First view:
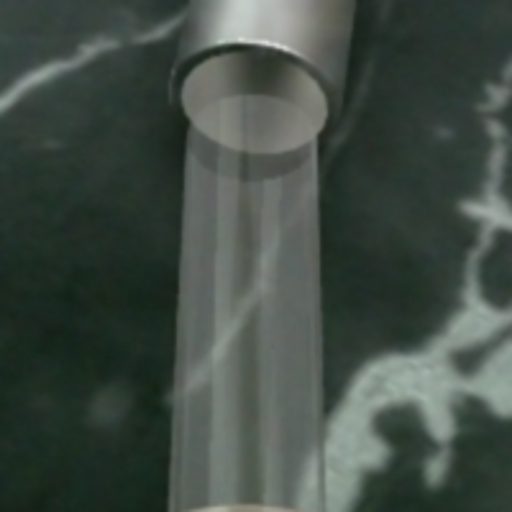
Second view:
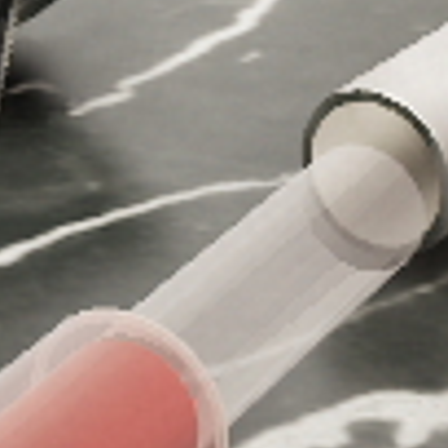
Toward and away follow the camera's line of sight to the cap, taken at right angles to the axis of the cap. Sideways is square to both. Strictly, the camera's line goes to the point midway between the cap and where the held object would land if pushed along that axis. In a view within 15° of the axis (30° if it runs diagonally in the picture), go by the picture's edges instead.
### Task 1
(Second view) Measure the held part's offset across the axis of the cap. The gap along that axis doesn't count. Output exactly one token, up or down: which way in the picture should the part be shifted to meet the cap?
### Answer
up
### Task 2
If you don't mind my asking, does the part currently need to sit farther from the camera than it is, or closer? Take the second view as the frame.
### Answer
closer
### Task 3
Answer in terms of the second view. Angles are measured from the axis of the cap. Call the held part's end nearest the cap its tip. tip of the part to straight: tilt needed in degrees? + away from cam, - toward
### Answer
-5.9°
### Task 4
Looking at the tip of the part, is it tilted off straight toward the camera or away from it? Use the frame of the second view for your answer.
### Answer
Away
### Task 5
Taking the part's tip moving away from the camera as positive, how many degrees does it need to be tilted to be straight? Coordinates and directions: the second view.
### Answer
-5.9°
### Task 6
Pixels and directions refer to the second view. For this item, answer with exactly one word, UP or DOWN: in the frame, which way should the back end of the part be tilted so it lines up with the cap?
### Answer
UP
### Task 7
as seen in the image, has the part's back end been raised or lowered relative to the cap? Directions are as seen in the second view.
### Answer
it's been lowered.
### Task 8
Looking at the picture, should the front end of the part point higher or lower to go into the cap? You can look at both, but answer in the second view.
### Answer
lower
